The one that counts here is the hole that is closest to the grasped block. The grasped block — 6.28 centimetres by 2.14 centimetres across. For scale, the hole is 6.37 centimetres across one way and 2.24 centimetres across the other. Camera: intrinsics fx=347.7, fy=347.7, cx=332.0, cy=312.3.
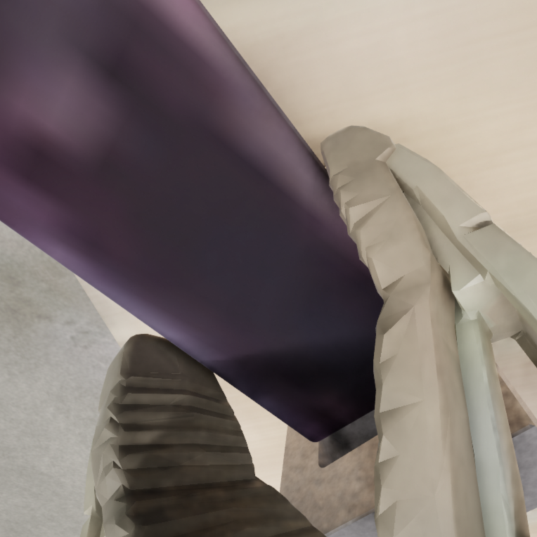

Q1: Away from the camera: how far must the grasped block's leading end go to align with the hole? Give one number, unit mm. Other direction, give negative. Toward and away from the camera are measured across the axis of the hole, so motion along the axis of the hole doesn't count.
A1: +8
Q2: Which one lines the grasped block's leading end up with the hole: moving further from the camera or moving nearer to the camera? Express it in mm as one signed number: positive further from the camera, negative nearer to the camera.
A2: +8
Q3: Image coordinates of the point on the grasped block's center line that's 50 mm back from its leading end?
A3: (287, 297)
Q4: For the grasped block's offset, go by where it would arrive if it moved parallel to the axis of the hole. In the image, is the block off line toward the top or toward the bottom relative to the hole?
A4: Toward the top
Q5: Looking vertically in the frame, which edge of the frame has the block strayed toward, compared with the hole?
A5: The top edge
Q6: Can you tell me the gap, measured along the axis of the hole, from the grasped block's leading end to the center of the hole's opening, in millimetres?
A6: 12 mm
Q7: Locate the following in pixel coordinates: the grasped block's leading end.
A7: (378, 386)
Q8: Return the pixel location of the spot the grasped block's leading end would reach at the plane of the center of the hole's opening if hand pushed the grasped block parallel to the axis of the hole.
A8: (398, 405)
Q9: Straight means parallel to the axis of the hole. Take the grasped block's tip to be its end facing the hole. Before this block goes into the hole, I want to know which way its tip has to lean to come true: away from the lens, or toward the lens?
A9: Toward the lens
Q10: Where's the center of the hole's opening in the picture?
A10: (377, 410)
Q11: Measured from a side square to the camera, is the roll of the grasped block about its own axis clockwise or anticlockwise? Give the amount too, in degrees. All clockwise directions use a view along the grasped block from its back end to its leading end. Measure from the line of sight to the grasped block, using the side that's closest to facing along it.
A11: Clockwise, 22.2°
